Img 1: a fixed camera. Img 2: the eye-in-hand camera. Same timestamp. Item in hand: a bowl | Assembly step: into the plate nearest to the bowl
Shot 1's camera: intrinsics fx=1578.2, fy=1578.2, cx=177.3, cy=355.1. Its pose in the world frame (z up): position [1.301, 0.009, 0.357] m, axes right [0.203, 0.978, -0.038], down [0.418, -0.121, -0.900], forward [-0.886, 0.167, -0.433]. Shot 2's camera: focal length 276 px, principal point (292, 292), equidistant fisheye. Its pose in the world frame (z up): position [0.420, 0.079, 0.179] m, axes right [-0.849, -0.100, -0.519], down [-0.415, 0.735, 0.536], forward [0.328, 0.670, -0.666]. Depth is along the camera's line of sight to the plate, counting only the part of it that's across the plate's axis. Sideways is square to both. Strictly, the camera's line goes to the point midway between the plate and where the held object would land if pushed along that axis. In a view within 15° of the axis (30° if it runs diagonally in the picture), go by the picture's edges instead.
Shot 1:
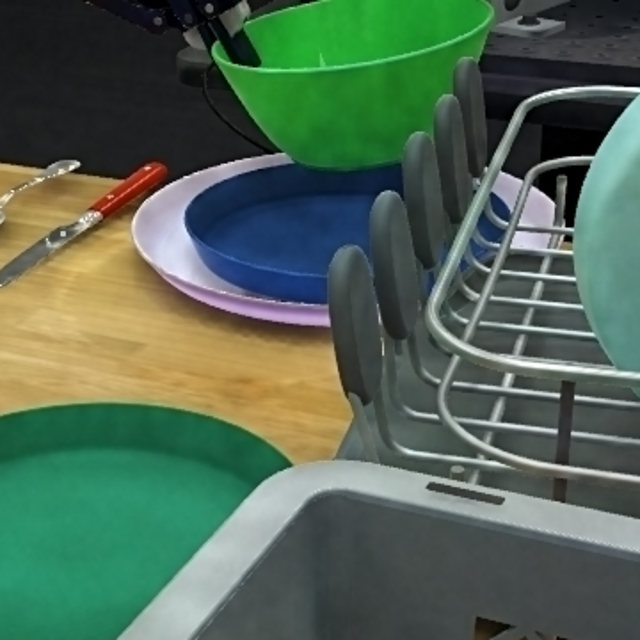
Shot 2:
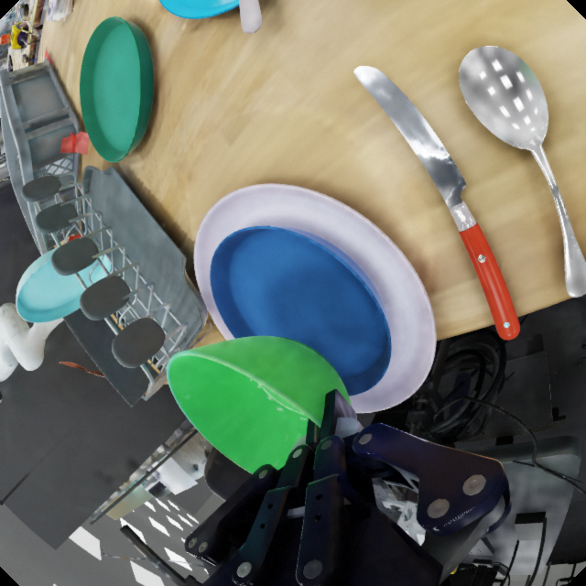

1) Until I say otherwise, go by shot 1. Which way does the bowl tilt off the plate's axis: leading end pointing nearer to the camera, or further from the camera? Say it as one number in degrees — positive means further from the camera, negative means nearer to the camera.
0
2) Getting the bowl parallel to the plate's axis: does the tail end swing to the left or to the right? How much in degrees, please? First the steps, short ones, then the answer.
Leading end at (364, 145)
50 mm back along its center line: (354, 61)
If it were straight, that would be at (365, 60)
The difference has a component of 11.1 px to the left
At about 1.78 px/mm, that's 11.1 / 1.78 = 6.2 mm
Its tail end leans asin(6.2 / 50) = 7° that way, so its leading end points to the right
So: 7° right
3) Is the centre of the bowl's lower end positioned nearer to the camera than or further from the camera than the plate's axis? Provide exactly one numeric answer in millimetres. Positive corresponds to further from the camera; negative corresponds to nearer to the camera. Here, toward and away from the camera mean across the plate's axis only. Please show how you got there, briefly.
Shot 1: leading end at (364, 145), plate at (346, 213)
Shot 2: leading end at (295, 378), plate at (287, 326)
Let g be the gap along the axis, d the offset away from shot 1's camera, and s the offset to the right in shot 1
s ≈ 9.6 mm
In shot 1 it looks 39.5 mm out along the axis: 0.94 g + 0.35 d = 39.5
In shot 2 it looks 33.7 mm across the axis (right is positive): 1.0 d + 0.06 s = 33.7
Solving: g = 29.7 mm, d = 33.1 mm
So: 33.1
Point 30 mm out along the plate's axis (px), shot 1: (347, 163)
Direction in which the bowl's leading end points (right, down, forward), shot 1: [0.16, 0.90, 0.41]
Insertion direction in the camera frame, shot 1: [0.04, 0.90, 0.43]
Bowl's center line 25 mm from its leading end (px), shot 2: (280, 399)
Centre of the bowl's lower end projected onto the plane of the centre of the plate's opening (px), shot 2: (312, 354)
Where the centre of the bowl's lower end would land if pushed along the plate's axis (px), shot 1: (363, 193)
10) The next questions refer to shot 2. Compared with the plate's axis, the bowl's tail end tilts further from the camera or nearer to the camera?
Nearer
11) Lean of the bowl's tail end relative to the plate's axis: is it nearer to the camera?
Yes
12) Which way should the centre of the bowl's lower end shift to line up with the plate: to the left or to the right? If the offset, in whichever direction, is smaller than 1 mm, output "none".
Left
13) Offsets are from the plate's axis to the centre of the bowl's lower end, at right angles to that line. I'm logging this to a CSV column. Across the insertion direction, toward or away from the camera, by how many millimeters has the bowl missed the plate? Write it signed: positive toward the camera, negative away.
-10.5
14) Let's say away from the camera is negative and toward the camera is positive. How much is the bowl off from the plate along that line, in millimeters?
-10.5 mm
